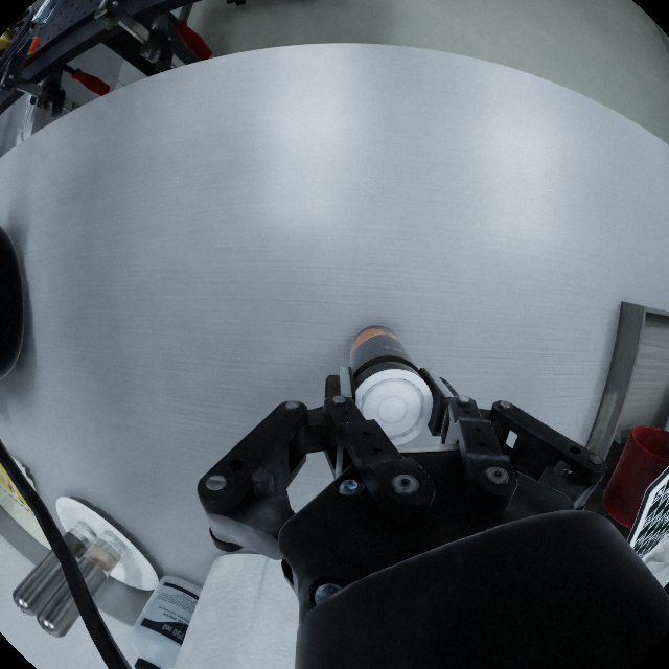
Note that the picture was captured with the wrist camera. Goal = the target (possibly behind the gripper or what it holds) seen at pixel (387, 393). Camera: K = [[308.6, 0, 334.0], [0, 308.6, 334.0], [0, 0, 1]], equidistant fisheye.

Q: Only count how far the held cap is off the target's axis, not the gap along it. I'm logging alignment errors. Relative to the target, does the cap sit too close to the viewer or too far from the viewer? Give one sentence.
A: It sits too far from the viewer.
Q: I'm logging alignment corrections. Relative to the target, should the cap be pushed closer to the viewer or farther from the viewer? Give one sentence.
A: It should be pushed closer to the viewer.
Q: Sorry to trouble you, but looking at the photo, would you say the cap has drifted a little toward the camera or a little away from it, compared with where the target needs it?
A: away
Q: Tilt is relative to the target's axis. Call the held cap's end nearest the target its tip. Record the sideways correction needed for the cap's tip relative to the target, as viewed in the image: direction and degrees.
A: Right, 4°
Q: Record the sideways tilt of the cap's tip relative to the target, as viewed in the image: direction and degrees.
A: Left, 4°
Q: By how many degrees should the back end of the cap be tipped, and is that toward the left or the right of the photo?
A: 4°, toward the left.
